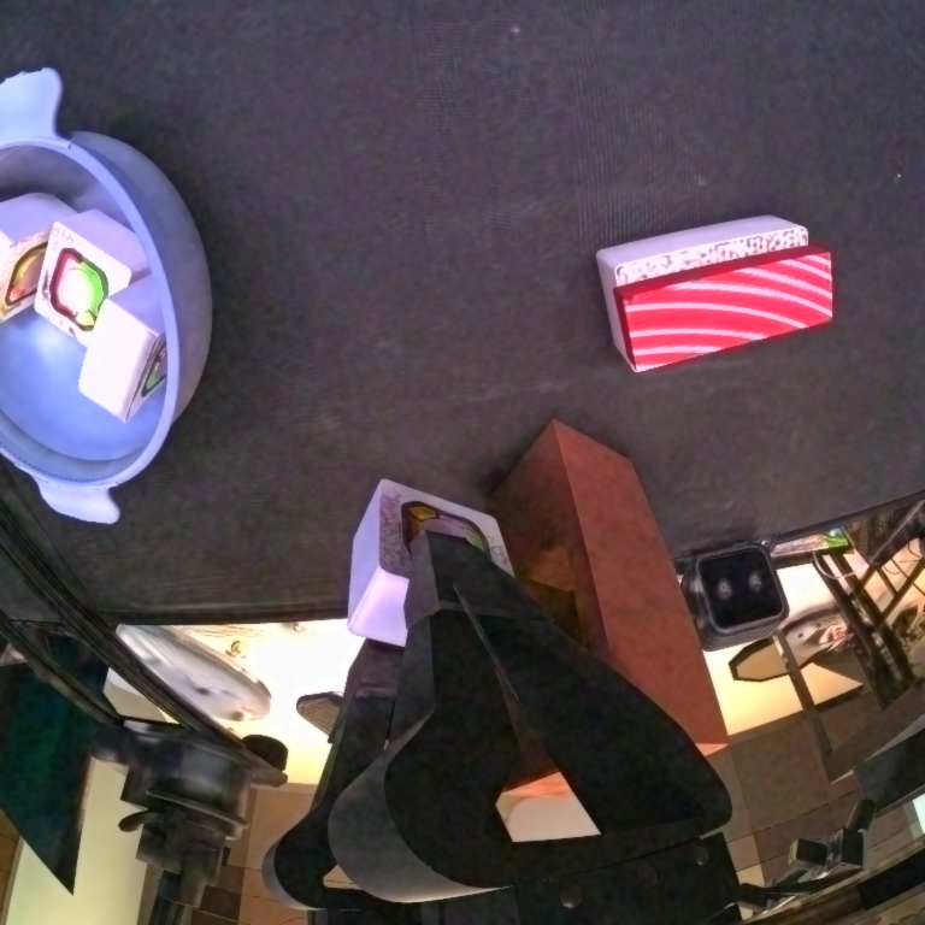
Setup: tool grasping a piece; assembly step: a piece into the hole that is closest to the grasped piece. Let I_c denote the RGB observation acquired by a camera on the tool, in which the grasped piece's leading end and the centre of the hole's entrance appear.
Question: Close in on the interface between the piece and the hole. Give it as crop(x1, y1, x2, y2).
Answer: crop(350, 400, 720, 770)
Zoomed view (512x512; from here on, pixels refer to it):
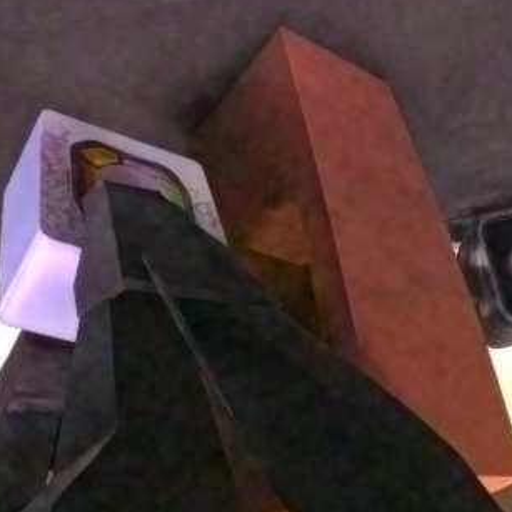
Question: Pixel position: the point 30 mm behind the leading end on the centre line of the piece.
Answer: (53, 218)
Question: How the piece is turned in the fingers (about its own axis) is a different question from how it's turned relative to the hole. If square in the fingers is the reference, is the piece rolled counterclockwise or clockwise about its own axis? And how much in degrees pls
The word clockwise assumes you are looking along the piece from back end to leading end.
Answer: Counterclockwise, 6 degrees
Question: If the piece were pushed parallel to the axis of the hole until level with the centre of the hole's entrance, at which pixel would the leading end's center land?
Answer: (267, 282)
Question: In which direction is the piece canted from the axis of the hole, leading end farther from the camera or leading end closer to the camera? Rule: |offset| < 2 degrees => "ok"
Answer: ok
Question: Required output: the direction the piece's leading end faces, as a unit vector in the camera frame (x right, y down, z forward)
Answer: [0.88, 0.34, 0.32]
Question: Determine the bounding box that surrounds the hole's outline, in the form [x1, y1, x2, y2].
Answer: [230, 181, 323, 395]
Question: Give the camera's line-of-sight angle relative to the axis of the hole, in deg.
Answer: 56 degrees
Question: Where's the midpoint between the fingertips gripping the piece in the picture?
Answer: (105, 241)
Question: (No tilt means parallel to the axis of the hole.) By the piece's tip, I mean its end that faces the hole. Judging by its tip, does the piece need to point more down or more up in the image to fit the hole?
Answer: down
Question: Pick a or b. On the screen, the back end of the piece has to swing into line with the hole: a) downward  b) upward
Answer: b
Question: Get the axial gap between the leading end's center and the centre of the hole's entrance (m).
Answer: 0.0188 m
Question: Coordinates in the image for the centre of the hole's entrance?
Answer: (270, 286)
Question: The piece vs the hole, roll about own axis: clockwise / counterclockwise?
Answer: Counterclockwise
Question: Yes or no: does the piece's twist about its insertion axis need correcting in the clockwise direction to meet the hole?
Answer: Yes
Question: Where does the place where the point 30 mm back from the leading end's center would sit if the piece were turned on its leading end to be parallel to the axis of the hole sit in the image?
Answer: (56, 210)
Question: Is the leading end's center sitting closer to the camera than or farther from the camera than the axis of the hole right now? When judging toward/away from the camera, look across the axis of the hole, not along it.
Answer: Farther
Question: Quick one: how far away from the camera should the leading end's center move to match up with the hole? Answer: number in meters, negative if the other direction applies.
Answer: -0.0018
